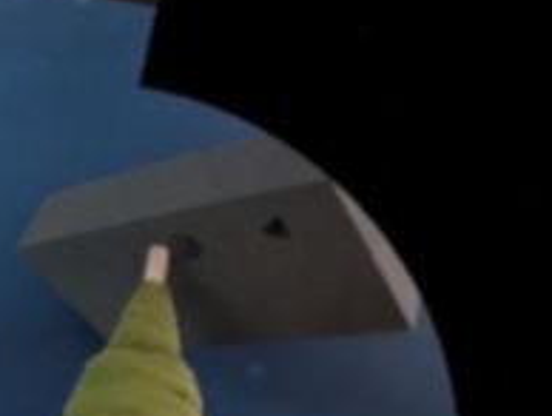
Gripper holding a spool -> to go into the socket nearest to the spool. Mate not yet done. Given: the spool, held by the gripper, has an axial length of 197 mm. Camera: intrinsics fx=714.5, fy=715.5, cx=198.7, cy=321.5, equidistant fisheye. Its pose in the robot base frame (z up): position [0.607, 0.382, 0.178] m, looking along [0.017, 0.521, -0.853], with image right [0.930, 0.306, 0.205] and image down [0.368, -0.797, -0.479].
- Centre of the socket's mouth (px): x=183, y=246
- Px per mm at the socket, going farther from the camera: 2.7
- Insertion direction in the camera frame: [0.31, -0.80, 0.52]
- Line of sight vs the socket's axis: 53°
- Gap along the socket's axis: 1.1 mm
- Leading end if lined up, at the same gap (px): x=182, y=249
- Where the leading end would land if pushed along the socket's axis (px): x=160, y=246
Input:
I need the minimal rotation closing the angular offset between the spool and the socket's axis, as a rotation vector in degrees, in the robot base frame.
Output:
[1, 0, -13]
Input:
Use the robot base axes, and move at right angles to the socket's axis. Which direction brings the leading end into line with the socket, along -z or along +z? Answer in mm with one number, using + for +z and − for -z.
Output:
+3.2
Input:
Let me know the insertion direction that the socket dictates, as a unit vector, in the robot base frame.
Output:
[0.00, 1.00, 0.00]
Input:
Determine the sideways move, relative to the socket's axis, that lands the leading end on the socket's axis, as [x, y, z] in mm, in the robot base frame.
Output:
[4.9, 0.0, 3.2]
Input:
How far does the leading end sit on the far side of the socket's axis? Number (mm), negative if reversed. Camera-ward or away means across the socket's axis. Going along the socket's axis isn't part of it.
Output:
+3.5
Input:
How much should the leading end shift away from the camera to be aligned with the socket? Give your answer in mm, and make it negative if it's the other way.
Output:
-3.5
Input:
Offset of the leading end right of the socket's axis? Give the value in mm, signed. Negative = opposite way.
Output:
-4.6
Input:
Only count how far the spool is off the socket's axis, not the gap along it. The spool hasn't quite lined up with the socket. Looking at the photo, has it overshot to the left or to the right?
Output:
It has overshot to the left.
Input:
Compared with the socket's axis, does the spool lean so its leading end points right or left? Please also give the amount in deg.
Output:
Left, 13°
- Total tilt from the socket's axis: 13°
